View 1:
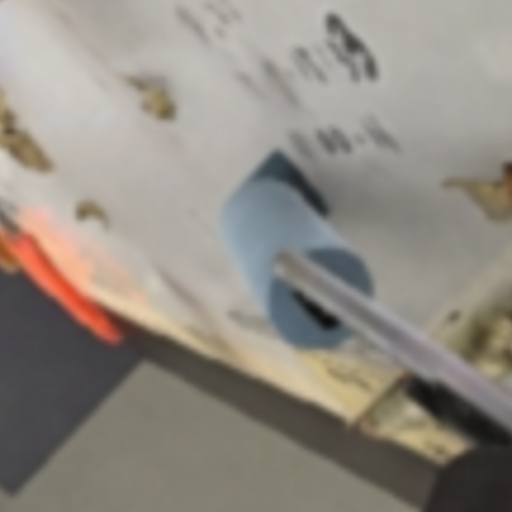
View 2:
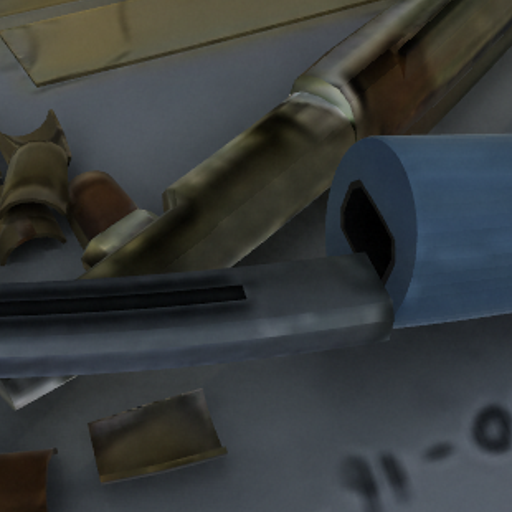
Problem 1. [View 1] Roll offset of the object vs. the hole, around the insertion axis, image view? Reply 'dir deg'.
ccw 8

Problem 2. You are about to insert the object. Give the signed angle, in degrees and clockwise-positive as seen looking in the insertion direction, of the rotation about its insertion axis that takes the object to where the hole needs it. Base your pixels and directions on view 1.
+8°

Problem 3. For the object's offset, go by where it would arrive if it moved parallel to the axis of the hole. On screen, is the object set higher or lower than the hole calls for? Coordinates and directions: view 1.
higher

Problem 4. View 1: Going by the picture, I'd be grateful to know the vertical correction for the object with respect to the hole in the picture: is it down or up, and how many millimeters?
Down, 7 mm

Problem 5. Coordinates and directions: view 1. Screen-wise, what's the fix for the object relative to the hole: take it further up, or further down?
Take it further down on the screen.

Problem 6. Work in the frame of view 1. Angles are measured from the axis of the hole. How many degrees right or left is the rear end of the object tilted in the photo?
8° right.

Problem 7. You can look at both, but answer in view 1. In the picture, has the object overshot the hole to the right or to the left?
It has overshot to the left.

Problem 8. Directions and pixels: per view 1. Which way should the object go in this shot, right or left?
It should go right.

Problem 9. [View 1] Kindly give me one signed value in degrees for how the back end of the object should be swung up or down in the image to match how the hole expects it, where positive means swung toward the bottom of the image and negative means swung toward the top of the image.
+2°

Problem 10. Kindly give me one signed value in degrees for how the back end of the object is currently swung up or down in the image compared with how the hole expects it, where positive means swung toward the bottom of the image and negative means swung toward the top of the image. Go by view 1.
-2°

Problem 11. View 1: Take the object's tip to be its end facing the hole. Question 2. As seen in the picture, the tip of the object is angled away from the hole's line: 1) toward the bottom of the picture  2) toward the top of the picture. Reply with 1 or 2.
1
